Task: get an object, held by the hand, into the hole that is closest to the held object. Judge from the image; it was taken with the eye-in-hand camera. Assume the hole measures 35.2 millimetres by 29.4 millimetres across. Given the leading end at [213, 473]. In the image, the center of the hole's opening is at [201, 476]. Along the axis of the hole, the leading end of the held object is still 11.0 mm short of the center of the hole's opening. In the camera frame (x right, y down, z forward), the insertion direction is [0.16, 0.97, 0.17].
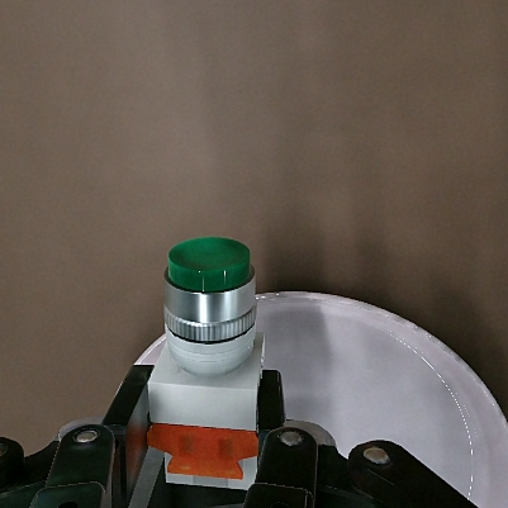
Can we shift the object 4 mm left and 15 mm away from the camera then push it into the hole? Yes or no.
No. Tilt the object's tail end 7 degrees left and 11 degrees away from the camera, pivoting on its leading end. Twist it 3 degrees counterclockwise, as seen from its tail end. Then make that move, and guide it straight in.
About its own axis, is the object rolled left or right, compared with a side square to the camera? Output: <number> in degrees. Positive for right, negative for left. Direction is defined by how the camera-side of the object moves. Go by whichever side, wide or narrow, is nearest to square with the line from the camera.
-11
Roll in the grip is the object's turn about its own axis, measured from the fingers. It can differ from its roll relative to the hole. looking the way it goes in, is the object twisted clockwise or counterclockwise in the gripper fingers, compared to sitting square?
clockwise
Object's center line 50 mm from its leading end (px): [211, 348]
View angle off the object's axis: 42 degrees
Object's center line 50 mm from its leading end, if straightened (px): [186, 336]
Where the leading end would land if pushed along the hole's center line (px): [218, 502]
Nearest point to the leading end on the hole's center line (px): [196, 450]
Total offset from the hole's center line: 15 mm
